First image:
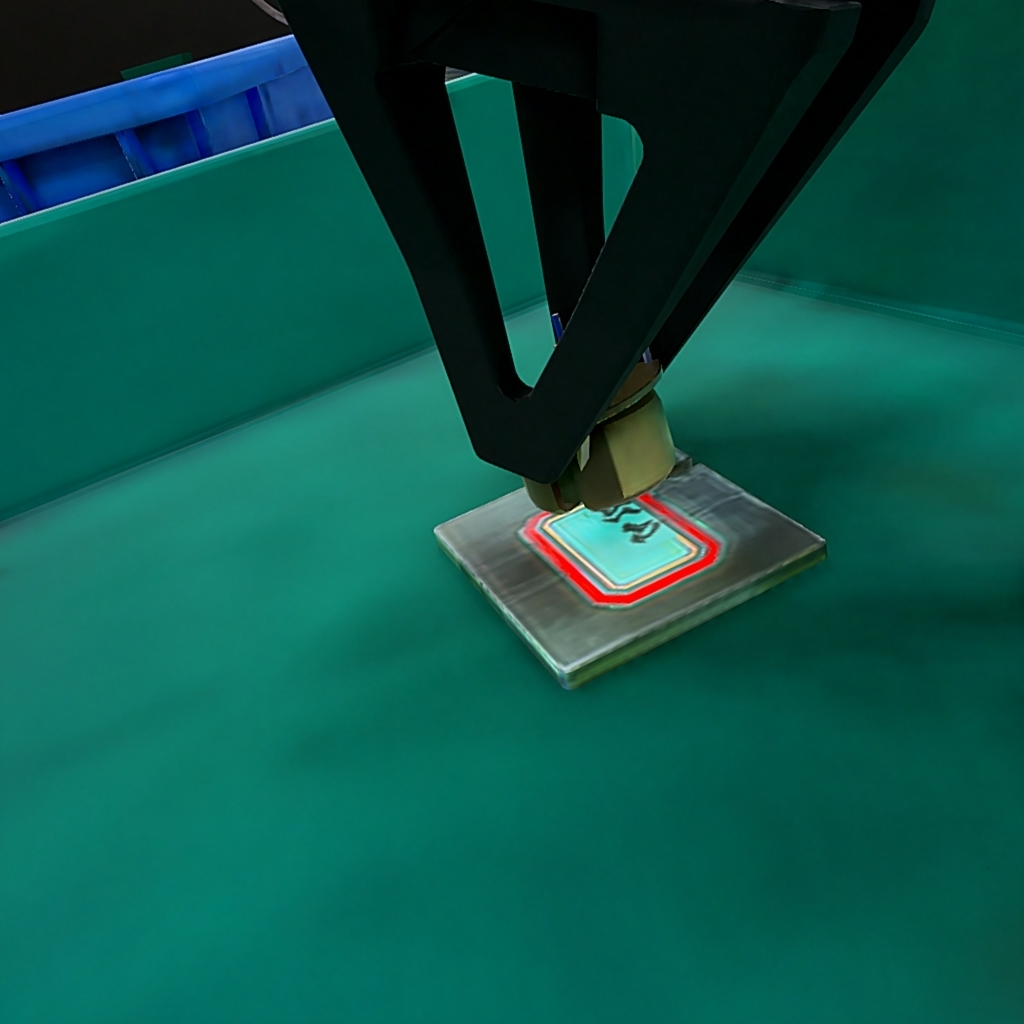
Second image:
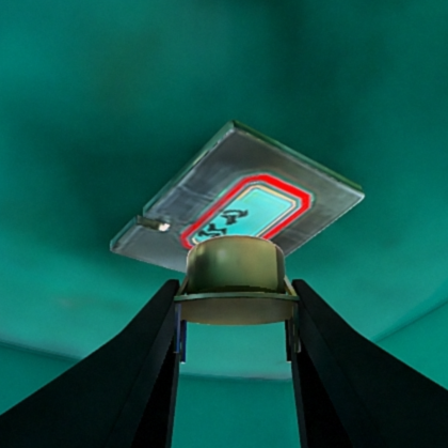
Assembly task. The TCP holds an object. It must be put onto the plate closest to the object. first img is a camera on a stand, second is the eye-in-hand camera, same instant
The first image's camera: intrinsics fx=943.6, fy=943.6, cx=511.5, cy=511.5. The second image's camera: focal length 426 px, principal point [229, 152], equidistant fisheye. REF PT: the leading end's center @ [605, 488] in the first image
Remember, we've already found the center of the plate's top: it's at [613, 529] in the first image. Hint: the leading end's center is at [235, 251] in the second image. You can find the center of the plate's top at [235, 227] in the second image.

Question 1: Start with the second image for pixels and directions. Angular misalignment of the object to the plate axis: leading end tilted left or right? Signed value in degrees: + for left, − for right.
-7.6

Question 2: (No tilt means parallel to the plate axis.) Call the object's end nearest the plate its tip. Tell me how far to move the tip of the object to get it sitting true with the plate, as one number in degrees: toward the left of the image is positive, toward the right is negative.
7.6°

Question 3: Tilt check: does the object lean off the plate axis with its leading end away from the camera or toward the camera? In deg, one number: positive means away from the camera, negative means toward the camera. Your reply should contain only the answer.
-7.7

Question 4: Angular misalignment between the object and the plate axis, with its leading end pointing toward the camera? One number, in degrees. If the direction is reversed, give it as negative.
7.7

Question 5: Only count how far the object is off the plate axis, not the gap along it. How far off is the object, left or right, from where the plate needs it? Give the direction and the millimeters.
1 mm left
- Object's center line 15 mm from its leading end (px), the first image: [581, 409]
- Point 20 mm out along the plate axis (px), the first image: [590, 431]
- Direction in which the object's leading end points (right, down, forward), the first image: [0.31, 0.90, 0.31]
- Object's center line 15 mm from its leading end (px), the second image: [235, 304]
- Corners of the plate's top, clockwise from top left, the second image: [225, 122], [368, 195], [241, 288], [108, 253]
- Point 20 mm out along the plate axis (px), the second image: [245, 289]
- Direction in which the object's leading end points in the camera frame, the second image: [0.00, -0.80, 0.60]
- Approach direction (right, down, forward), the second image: [-0.12, -0.70, 0.71]
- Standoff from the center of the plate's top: 8 mm
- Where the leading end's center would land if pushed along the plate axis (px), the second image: [231, 227]
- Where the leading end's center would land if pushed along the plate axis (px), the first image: [614, 526]

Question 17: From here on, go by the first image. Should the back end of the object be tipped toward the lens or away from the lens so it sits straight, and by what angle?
Toward the lens, 10.1°
